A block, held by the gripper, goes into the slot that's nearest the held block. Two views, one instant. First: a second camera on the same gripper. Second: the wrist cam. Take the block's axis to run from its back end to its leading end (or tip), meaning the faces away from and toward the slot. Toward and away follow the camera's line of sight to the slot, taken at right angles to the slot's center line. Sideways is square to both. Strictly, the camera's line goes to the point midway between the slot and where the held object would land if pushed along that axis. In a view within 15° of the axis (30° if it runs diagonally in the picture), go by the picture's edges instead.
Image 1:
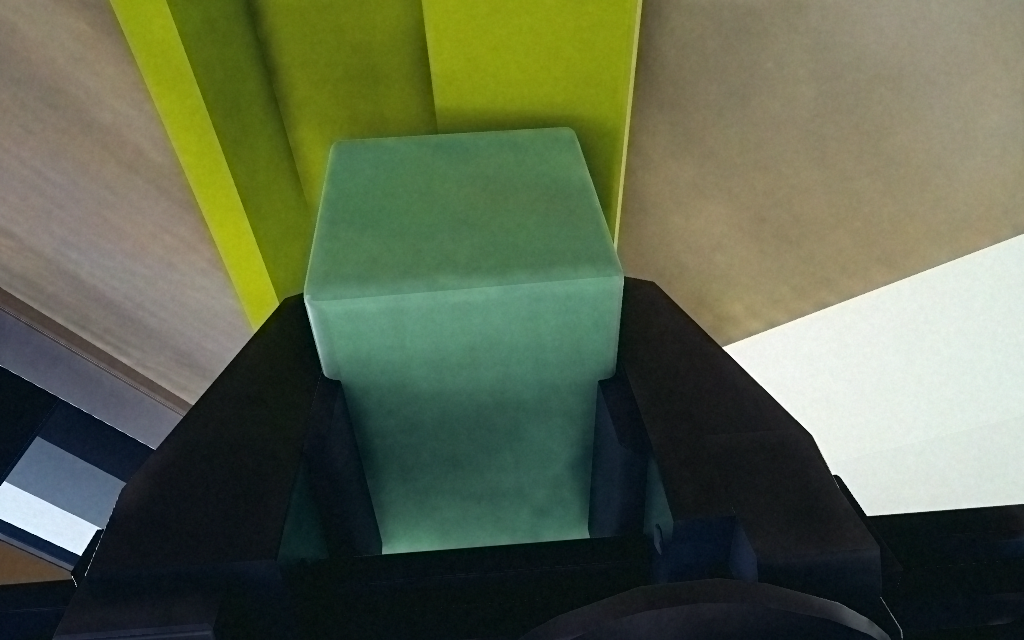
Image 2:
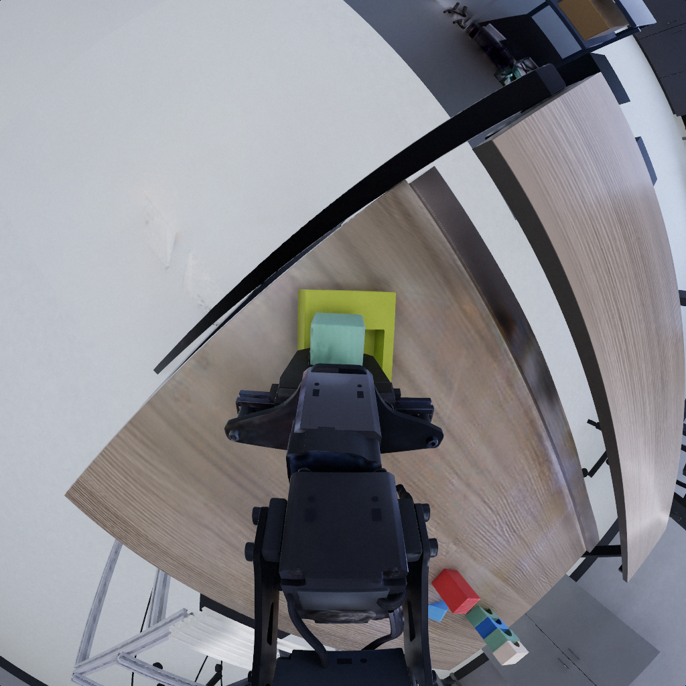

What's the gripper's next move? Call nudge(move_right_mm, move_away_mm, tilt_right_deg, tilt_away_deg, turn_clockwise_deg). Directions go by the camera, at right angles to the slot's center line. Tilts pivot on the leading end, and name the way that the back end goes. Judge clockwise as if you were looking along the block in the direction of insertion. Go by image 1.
nudge(-23.8, -4.6, -11, 13, 0)
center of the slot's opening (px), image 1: (340, 198)
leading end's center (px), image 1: (469, 328)
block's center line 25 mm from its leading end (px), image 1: (477, 467)
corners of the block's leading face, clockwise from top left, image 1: (327, 136), (577, 121), (564, 456), (395, 470)
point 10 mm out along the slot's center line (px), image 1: (315, 245)
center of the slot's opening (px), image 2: (360, 375)
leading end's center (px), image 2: (336, 360)
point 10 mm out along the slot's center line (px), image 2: (365, 379)
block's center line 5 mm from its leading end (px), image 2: (336, 363)
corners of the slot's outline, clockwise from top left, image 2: (339, 329), (384, 329), (379, 416), (337, 420)
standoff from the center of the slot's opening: 10 mm
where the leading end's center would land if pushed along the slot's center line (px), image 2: (332, 357)
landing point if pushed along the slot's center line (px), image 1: (483, 281)

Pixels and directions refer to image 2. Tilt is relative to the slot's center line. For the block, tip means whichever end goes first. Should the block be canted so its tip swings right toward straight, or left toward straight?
Left

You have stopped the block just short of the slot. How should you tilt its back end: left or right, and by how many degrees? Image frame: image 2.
Right, 15°
